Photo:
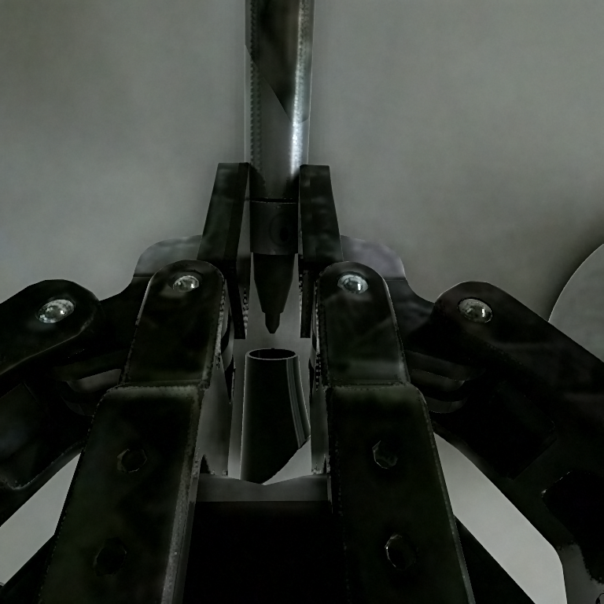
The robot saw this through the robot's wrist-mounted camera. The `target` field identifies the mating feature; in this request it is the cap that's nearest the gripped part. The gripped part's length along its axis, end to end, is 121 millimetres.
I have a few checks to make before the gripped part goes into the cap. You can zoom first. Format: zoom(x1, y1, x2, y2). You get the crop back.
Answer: zoom(170, 240, 370, 440)
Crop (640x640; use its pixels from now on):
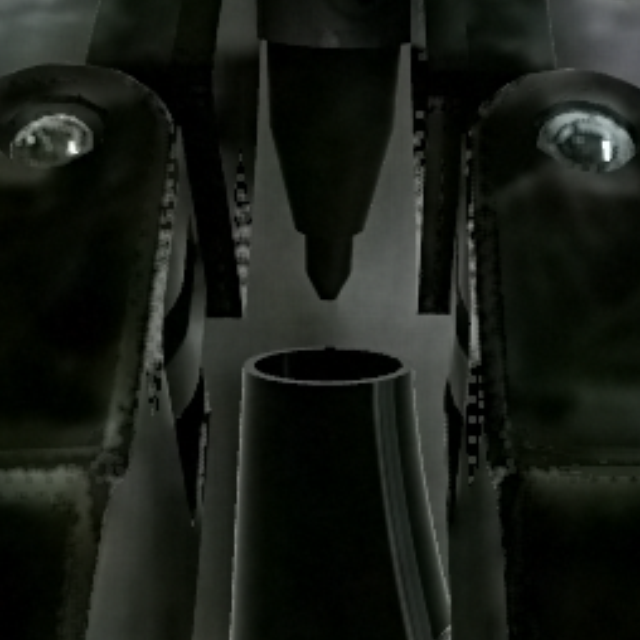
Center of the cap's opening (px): (328, 364)
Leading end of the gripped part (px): (327, 300)
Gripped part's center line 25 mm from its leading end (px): (334, 13)
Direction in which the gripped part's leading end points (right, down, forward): [-0.04, 0.95, 0.31]
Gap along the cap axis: 7 mm
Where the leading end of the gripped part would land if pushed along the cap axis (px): (327, 383)
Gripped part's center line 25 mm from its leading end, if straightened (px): (329, 8)
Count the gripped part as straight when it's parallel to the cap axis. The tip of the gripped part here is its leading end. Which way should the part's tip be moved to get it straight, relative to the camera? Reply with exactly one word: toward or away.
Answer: toward
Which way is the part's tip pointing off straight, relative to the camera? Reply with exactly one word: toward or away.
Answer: away
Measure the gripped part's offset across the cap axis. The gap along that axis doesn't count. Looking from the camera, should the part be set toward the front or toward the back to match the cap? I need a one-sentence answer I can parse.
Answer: It should be set toward the back.
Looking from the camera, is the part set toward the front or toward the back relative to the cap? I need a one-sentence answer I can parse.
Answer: It is set toward the front.
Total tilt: 13 degrees
